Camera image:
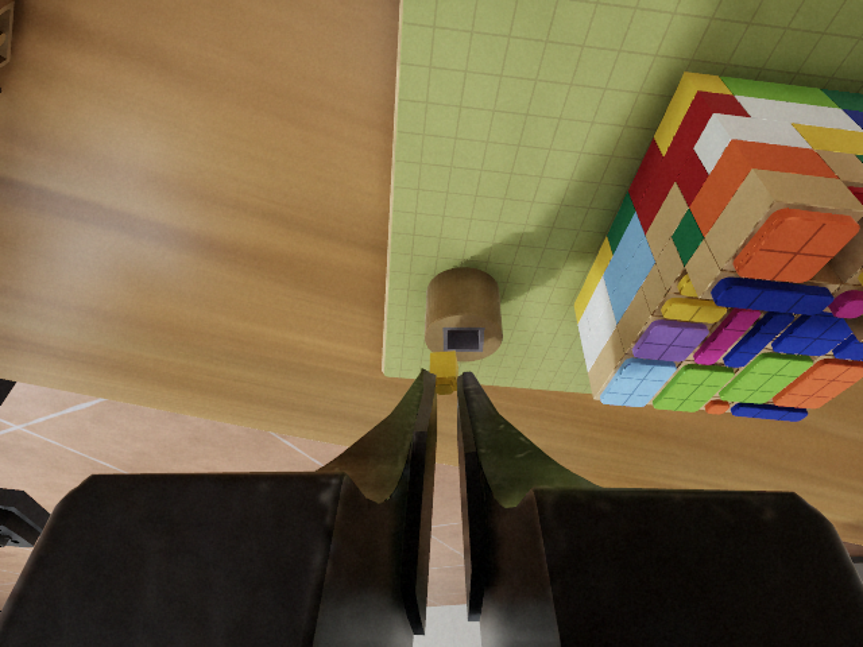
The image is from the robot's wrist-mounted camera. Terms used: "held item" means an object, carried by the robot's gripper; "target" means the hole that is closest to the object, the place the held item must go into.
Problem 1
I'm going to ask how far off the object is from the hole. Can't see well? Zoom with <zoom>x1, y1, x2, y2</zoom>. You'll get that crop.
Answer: <zoom>380, 320, 520, 460</zoom>
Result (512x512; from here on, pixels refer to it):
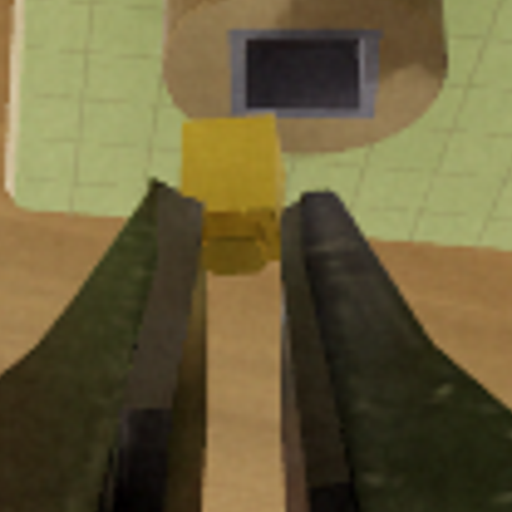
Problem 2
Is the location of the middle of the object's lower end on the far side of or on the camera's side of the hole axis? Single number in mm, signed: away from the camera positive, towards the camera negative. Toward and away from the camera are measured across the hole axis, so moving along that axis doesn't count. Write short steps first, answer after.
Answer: Leading end at [233, 145], hole at [303, 74]
Gap along the axis ≈ 6.1 mm
Pushed straight in, it lands at [234, 88]
Its miss has a component of 14.1 px away from the camera
Scale that way ≈ 6.92 px/mm
Offset = 14.1 / 6.92 = 2.0 mm
Final answer: 2.0
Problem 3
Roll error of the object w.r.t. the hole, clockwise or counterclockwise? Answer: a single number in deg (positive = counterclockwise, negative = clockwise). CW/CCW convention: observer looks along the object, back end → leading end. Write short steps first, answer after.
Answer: Across its leading end, its midline runs from [188, 148] to [278, 141]
Matched to the hole, that would run from [188, 145] to [279, 145]
So it's rolled about 7° counterclockwise
Final answer: 7
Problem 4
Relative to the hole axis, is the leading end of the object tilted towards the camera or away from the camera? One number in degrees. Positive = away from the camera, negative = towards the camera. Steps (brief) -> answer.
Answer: Leading end at [233, 145]
10 mm back along its center line: [232, 243]
If it were straight, that would be at [232, 244]
The difference has a component of 1.3 px towards the camera
At about 6.51 px/mm, that's 1.3 / 6.51 = 0.2 mm
Its back end leans asin(0.2 / 10) = 1° that way, so its leading end points away from the camera
Final answer: 1
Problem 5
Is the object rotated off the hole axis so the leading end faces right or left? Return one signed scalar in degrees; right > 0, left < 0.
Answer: 0
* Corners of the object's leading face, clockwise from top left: [181, 121], [273, 114], [284, 168], [195, 174]
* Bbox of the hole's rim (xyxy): [244, 37, 366, 110]
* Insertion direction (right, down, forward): [0.03, -0.77, 0.63]
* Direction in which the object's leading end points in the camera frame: [0.02, -0.76, 0.65]
